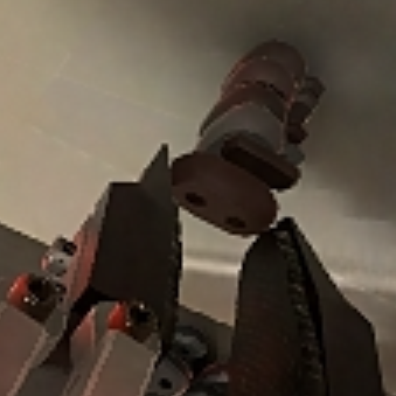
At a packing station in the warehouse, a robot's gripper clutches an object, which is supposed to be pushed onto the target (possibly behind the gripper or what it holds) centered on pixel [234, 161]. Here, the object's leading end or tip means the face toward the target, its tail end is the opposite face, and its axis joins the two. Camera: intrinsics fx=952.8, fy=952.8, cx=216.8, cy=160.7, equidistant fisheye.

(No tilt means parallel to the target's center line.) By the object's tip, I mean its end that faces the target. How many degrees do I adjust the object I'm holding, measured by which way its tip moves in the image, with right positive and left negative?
-5°
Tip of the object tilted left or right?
Right
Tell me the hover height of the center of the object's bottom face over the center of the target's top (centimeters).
0.70 cm
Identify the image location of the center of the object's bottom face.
(227, 179)
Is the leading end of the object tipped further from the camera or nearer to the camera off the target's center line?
Nearer
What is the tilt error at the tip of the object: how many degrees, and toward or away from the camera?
12° toward the camera
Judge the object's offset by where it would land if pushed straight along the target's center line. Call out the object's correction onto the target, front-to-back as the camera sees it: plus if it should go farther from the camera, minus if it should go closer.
+2.4 mm
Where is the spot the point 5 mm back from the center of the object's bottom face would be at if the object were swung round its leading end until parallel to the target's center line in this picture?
(222, 198)
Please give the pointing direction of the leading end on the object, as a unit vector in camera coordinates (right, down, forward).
[0.31, -0.81, 0.49]
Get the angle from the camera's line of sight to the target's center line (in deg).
48 degrees
